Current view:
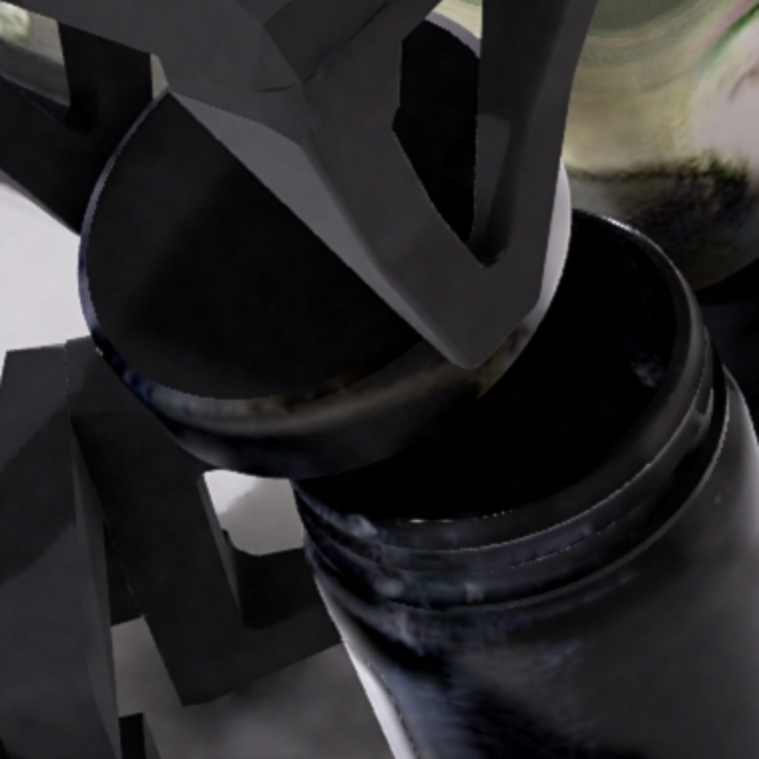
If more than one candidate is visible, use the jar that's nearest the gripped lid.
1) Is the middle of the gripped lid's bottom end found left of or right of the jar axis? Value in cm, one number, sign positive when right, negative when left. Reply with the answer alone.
-1.2

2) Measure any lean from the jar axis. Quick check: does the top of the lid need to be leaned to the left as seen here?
No.

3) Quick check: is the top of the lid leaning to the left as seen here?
Yes.

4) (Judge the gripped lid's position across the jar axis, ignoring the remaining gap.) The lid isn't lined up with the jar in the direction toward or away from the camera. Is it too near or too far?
Too far

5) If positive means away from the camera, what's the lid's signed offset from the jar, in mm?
+13 mm

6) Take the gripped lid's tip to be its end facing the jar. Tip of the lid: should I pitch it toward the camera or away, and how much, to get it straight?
Toward, 7°

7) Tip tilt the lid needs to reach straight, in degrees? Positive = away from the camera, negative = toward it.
-7°
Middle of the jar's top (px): (479, 356)
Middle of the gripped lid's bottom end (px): (346, 269)
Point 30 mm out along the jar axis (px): (420, 194)
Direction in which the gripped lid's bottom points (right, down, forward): [0.41, 0.47, 0.78]
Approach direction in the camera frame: [0.27, 0.63, 0.73]
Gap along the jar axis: 1.1 cm
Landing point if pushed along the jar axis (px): (368, 324)
